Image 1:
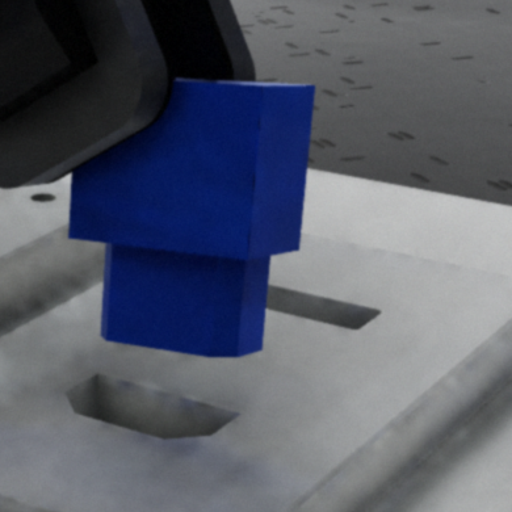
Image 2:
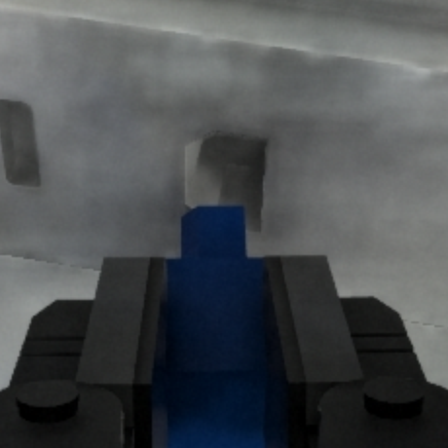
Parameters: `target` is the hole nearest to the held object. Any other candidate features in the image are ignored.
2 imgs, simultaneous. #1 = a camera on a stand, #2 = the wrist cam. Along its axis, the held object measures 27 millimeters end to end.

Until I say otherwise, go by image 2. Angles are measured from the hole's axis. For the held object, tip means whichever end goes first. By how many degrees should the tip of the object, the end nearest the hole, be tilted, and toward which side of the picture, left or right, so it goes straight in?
11° to the right
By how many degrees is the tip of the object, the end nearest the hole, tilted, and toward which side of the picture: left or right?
11° to the left
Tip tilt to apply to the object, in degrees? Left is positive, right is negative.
-11°
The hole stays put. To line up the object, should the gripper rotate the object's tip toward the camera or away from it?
Rotate the tip 7° toward the camera.
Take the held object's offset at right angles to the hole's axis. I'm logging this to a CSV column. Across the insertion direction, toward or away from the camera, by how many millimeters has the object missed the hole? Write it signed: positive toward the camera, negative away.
-3.6
